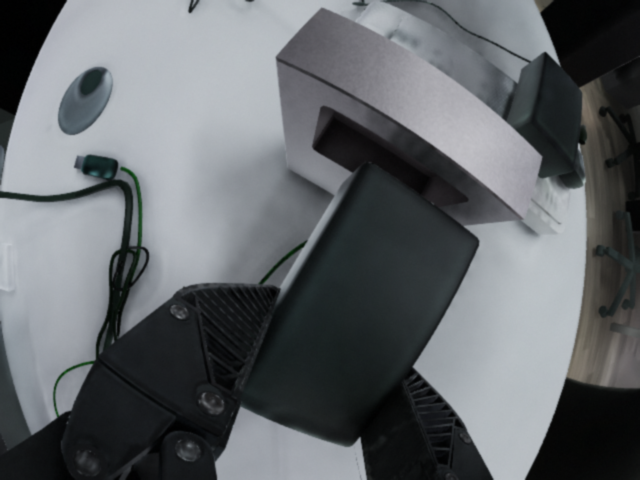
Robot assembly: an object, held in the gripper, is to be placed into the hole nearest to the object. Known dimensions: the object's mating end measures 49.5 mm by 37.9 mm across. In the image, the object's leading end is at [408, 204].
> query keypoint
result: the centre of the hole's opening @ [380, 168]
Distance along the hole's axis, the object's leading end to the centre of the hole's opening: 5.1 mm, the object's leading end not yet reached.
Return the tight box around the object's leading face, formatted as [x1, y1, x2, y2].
[345, 155, 482, 237]
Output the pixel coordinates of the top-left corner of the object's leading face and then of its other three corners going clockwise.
[366, 155], [482, 237], [434, 237], [345, 179]
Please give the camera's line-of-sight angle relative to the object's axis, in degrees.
73
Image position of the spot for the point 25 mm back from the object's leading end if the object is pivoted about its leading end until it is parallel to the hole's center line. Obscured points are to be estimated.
[376, 263]
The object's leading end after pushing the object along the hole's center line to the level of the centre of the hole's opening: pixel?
[414, 193]
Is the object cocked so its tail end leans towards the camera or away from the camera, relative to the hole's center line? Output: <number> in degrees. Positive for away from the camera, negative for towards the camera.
1
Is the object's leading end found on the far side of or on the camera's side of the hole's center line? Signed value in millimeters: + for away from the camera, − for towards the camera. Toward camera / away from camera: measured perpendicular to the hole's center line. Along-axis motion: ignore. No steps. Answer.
5.4
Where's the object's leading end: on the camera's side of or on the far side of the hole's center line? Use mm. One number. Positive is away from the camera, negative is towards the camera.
5.4
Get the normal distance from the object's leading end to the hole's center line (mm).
16.2
